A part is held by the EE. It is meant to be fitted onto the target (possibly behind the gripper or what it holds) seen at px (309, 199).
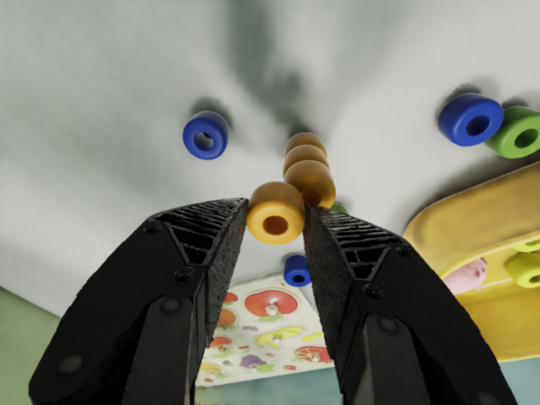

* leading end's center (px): (276, 201)
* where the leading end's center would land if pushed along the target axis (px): (276, 200)
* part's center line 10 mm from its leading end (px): (275, 213)
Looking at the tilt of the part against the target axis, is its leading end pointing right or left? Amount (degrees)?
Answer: 0°
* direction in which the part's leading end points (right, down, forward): [0.05, -0.59, 0.81]
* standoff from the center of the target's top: 1 mm
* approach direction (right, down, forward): [0.04, -0.60, 0.80]
